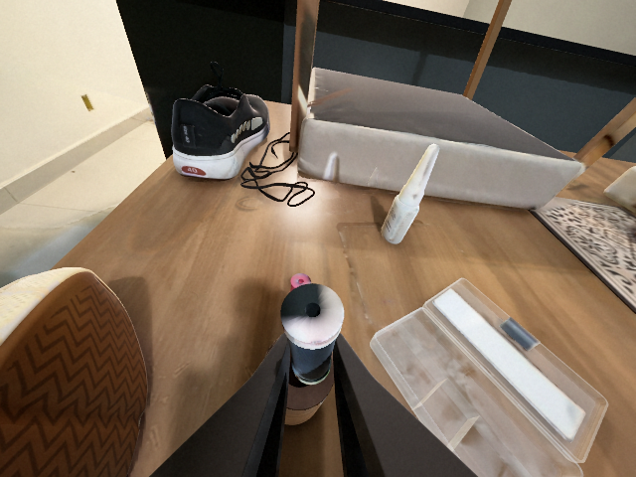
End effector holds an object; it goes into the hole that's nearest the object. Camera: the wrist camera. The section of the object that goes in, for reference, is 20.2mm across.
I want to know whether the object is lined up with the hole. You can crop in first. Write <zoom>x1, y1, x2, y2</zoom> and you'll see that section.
<zoom>240, 260, 400, 420</zoom>
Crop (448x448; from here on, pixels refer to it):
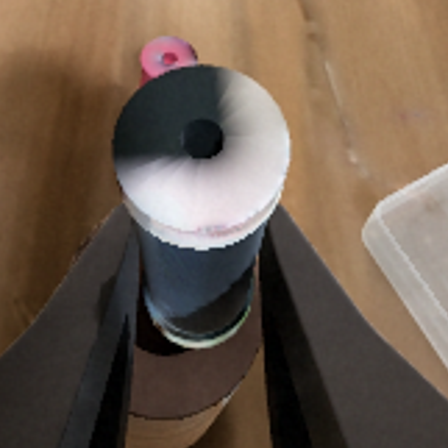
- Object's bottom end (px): [198, 285]
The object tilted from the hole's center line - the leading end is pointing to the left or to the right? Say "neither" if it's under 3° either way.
Right
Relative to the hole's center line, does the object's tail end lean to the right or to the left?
Left
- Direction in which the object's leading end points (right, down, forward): [-0.03, 0.67, 0.74]
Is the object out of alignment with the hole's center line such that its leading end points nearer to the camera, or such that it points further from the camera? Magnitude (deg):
6° further
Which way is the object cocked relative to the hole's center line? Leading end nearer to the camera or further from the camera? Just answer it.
Further
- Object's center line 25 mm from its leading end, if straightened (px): [218, 232]
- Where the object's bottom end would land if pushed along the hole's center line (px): [188, 312]
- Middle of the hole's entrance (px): [166, 294]
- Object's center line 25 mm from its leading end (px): [199, 242]
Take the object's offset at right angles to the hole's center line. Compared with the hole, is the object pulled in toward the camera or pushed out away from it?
Pulled in
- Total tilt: 8°
